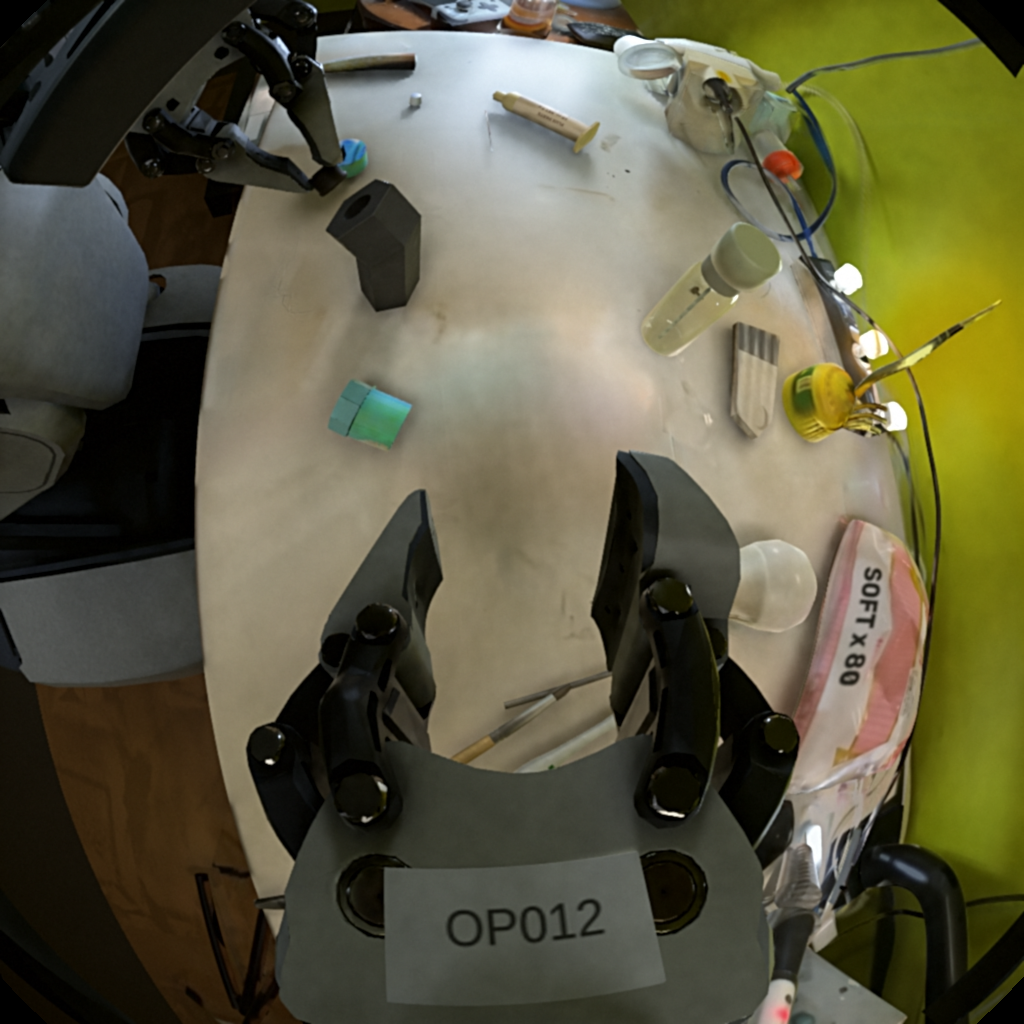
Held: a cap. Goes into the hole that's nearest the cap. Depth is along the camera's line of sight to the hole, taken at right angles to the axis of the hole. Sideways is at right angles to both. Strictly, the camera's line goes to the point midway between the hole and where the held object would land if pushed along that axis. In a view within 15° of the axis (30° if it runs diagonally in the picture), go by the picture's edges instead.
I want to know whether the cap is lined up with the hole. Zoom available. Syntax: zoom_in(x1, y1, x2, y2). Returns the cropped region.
zoom_in(300, 150, 400, 250)
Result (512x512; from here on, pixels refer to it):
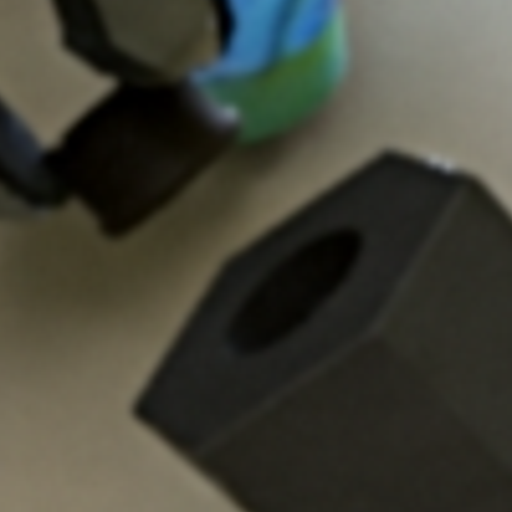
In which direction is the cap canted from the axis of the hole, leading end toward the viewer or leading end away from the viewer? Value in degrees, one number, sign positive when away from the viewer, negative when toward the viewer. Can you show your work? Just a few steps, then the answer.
If it were straight, the cap would be seen about 72° from end-on
It's seen about 84° from end-on
Its rear end leans 84 - 72 = 12° away from the viewer, so its leading end points toward the viewer
Answer: -12
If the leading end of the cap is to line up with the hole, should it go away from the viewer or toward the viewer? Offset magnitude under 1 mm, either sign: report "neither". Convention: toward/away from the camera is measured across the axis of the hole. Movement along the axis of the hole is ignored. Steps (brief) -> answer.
Leading end at (178, 183), hole at (292, 291)
Gap along the axis ≈ 17.9 mm
Pushed straight in, it lands at (300, 300)
Its miss has a component of 12.5 px toward the viewer
Scale that way ≈ 3.64 px/mm
Offset = 12.5 / 3.64 = 3.4 mm
Answer: away
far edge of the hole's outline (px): (271, 270)
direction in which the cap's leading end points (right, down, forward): [0.51, 0.42, 0.75]
